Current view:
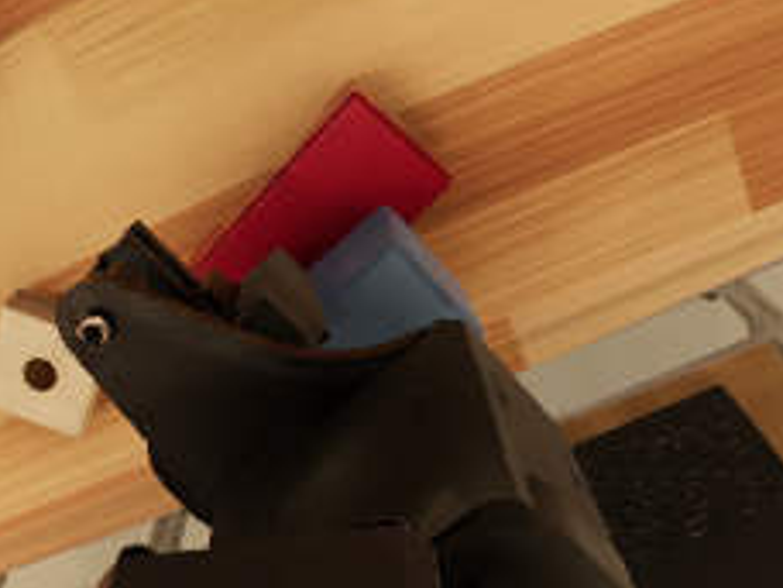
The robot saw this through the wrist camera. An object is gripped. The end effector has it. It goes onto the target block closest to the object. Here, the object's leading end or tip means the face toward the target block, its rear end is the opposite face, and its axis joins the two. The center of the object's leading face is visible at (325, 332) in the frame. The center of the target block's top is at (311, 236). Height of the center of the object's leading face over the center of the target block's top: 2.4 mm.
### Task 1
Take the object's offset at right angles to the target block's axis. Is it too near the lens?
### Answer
No
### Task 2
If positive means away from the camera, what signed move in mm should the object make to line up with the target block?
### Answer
-21.2 mm
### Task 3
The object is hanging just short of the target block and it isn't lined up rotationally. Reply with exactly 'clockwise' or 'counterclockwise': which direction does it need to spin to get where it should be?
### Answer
counterclockwise
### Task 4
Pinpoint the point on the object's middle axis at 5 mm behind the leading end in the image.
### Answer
(325, 341)
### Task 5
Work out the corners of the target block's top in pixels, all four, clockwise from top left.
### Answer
(354, 88), (456, 181), (272, 371), (172, 291)
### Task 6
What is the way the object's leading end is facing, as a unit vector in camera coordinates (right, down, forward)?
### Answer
[-0.04, -0.40, 0.92]
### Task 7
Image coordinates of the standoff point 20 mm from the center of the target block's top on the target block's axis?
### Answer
(308, 266)
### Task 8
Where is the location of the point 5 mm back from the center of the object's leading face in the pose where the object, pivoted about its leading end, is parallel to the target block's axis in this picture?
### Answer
(324, 341)
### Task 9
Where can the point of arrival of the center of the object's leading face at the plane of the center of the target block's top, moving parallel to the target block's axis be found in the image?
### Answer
(325, 328)
